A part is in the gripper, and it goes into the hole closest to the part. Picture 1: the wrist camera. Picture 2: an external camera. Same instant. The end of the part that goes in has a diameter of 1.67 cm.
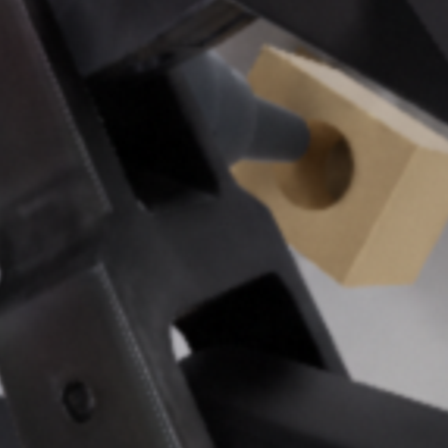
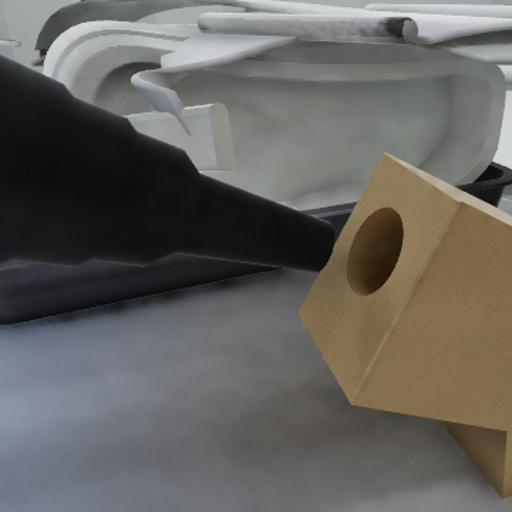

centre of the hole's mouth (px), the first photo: (312, 164)
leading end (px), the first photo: (288, 137)
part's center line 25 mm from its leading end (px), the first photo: (223, 121)
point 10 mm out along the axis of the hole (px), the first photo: (293, 161)
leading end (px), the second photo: (321, 246)
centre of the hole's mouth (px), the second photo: (373, 250)
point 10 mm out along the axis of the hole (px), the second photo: (331, 234)
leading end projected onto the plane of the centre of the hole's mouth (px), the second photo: (358, 260)
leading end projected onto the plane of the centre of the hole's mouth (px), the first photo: (306, 141)
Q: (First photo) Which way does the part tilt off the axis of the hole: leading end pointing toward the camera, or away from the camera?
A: toward
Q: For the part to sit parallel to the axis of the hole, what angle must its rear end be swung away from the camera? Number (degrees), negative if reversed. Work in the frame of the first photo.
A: -4
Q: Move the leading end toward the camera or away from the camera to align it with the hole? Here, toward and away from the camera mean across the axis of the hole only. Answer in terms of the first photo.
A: toward
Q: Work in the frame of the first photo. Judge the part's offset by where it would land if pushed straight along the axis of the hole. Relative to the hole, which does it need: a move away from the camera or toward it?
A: toward
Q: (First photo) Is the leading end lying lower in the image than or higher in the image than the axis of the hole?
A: higher
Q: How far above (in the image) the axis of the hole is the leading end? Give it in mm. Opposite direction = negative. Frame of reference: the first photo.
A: 4.4
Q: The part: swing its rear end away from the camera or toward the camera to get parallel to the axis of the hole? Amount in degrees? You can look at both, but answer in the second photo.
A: toward, 1 deg
